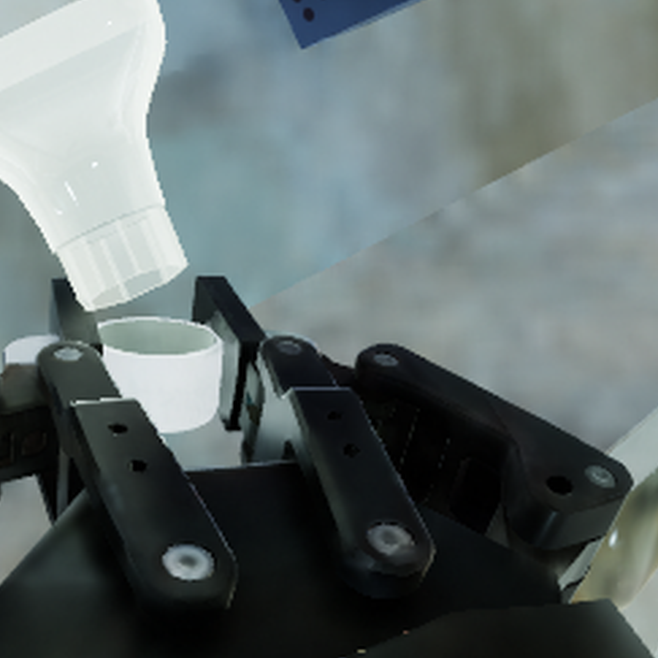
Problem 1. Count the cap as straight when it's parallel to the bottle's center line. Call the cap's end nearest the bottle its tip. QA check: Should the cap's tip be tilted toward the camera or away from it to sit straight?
The tip should be tilted 3° away from the camera.

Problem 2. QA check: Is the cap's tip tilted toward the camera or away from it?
The tip is tilted 3° toward the camera.

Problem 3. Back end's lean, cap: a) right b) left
b

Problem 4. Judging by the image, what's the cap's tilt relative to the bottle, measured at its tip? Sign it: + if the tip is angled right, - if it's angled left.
24°

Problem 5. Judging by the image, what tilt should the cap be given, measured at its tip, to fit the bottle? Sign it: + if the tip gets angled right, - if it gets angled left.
-24°
